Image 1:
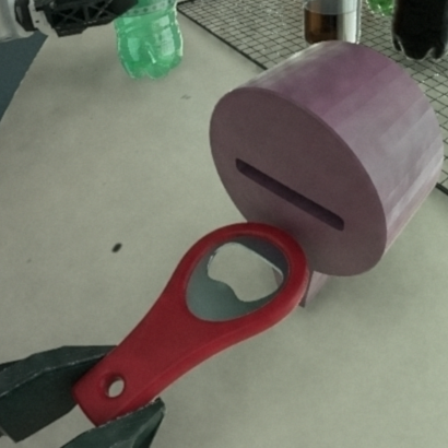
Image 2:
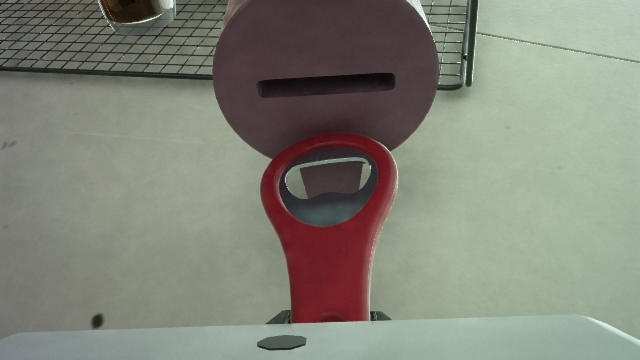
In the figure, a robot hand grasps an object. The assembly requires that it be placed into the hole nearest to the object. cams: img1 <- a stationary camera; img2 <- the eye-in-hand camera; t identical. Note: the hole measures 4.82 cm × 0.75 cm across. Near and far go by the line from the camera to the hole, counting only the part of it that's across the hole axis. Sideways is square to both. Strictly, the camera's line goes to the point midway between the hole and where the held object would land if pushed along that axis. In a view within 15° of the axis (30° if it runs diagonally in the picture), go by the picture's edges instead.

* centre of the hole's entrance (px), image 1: [285, 192]
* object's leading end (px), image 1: [284, 233]
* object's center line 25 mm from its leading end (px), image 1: [239, 276]
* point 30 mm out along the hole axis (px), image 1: [223, 247]
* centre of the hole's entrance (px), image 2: [325, 85]
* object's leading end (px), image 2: [327, 136]
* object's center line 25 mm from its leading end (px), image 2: [328, 182]
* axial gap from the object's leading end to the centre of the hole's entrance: 0.8 mm
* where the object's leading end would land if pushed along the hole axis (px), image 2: [327, 135]
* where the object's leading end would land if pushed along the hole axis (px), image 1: [285, 231]

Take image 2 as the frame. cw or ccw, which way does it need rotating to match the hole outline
cw

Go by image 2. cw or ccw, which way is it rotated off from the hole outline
ccw

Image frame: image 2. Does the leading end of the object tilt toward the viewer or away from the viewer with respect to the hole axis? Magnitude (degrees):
2° toward

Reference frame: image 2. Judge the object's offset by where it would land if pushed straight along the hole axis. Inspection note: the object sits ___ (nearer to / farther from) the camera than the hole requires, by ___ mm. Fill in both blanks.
Farther from, 21.6 mm

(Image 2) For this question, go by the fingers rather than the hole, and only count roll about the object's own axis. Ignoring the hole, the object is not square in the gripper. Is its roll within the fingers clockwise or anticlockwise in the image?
Anticlockwise
